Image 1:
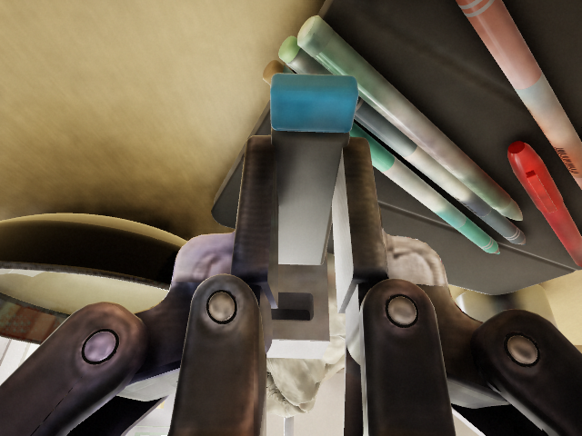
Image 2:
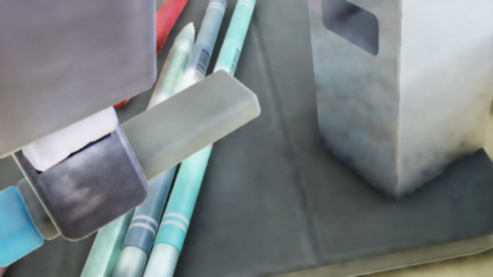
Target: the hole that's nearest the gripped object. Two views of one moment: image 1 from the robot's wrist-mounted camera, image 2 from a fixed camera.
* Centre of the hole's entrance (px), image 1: (286, 305)
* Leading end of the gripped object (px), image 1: (298, 257)
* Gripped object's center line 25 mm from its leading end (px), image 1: (302, 217)
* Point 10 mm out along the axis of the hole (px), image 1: (286, 298)
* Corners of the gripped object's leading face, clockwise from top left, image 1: (274, 249), (322, 250), (323, 266), (273, 265)
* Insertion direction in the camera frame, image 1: [-0.02, 0.53, 0.85]
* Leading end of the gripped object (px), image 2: (242, 89)
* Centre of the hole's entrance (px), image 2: (348, 21)
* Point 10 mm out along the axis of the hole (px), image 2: (319, 36)
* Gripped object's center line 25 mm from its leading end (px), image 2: (160, 136)
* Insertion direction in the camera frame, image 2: [0.83, -0.45, 0.33]
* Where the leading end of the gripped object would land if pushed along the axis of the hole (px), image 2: (340, 40)
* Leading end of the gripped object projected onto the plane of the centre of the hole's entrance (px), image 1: (296, 289)

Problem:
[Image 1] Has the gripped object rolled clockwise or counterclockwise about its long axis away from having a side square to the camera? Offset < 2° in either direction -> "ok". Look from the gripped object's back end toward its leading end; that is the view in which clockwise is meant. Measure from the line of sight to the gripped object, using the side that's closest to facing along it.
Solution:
Counterclockwise

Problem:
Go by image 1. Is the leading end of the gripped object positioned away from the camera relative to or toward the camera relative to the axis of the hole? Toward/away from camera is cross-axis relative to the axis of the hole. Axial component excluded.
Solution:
Away

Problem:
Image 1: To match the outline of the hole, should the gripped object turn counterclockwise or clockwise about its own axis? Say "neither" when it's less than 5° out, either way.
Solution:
neither

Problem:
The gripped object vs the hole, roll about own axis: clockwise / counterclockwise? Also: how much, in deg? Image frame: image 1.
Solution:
0°

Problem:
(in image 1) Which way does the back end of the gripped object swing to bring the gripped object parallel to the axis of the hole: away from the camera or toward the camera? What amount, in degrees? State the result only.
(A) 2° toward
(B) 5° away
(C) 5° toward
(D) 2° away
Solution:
C

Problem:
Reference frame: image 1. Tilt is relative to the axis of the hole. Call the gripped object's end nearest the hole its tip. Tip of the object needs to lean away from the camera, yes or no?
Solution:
Yes

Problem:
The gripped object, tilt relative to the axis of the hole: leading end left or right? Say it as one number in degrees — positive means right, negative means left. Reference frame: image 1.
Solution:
0

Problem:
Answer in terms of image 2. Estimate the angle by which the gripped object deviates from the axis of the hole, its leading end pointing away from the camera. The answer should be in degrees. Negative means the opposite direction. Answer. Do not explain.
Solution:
-3

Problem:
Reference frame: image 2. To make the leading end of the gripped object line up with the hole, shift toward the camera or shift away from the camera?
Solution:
Toward
